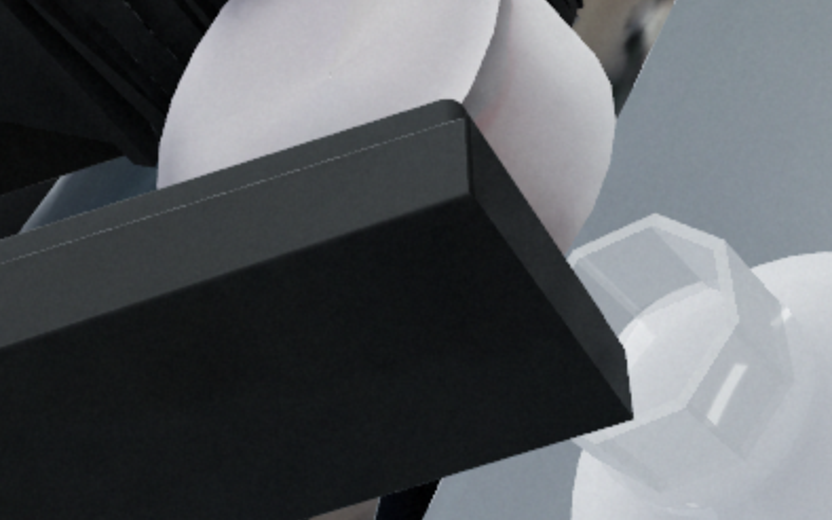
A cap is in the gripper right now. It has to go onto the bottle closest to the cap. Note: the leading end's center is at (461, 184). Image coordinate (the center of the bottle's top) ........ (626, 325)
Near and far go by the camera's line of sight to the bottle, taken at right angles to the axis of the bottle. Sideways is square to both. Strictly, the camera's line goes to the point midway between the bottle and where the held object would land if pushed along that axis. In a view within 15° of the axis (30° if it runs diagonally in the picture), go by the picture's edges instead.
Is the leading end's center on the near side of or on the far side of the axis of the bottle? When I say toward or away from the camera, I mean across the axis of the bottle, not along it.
near side

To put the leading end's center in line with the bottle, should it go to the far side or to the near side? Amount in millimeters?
far side, 1.7 mm

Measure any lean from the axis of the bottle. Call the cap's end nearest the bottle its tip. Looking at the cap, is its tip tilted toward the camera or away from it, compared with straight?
toward

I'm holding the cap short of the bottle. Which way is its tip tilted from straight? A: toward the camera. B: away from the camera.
A
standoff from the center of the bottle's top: 28.3 mm
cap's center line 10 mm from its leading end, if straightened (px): (385, 114)
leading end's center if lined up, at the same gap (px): (457, 169)
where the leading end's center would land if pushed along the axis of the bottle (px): (631, 338)
